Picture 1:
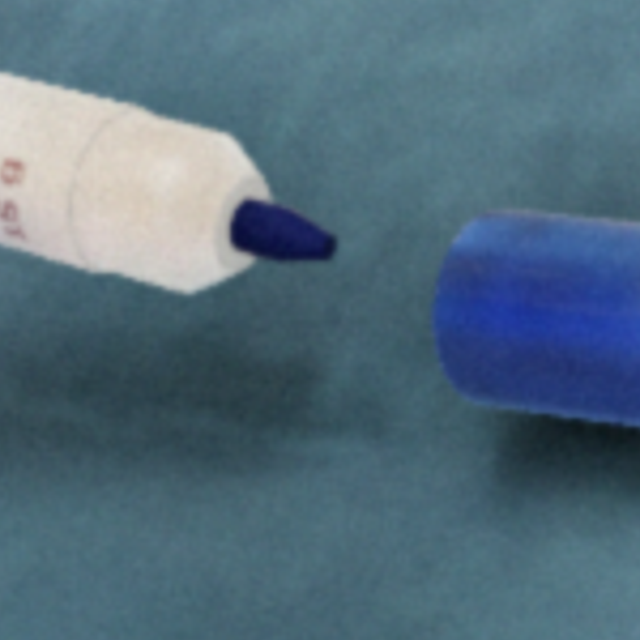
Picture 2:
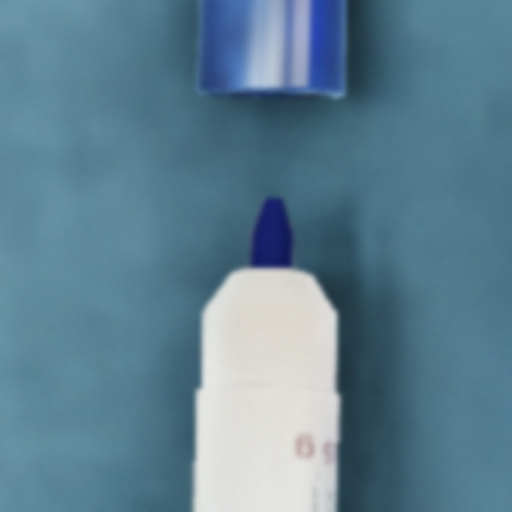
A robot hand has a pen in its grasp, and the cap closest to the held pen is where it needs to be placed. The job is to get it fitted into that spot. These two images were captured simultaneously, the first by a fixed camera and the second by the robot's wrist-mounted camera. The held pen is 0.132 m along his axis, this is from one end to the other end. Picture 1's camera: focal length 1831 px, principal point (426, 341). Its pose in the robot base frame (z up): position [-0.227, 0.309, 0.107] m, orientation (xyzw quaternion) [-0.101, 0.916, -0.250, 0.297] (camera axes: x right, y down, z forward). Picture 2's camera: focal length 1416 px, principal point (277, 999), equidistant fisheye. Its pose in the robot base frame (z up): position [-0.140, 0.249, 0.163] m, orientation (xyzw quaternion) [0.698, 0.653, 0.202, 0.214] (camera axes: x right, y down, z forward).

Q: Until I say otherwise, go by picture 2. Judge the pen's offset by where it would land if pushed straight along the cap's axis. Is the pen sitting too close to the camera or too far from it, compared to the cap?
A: Too close
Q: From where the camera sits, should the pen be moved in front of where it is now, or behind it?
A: behind
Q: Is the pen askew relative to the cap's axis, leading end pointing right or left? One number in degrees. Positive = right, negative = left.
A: 1
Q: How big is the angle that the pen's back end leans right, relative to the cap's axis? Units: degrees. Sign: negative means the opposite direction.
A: -1
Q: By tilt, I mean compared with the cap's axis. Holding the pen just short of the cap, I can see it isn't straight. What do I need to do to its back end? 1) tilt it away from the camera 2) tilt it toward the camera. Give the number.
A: 1
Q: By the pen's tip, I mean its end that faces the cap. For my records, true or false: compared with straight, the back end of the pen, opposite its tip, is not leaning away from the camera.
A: True
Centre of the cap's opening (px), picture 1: (492, 306)
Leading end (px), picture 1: (329, 247)
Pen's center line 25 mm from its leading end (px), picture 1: (75, 178)
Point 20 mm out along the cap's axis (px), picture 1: (302, 283)
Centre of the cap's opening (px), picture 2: (270, 94)
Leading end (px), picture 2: (273, 199)
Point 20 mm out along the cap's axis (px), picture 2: (267, 276)
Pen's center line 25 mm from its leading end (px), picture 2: (266, 439)
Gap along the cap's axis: 0.011 m
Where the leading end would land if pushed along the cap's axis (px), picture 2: (275, 91)
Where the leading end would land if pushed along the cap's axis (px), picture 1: (442, 259)
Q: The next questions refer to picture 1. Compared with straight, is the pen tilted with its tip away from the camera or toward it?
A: It's tilted with its tip away from the camera.
